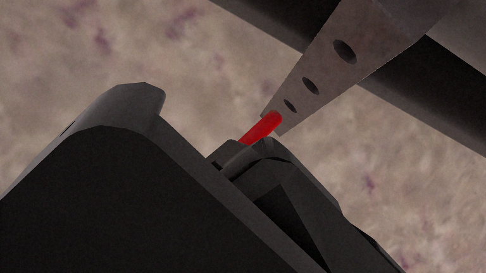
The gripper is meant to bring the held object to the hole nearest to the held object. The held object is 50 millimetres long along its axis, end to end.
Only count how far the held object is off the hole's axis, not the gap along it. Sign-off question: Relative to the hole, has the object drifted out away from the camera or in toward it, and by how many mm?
In toward the camera, 2 mm

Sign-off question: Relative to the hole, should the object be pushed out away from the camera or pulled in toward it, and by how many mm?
Out away from the camera, 2 mm

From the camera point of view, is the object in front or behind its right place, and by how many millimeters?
In front, 2 mm
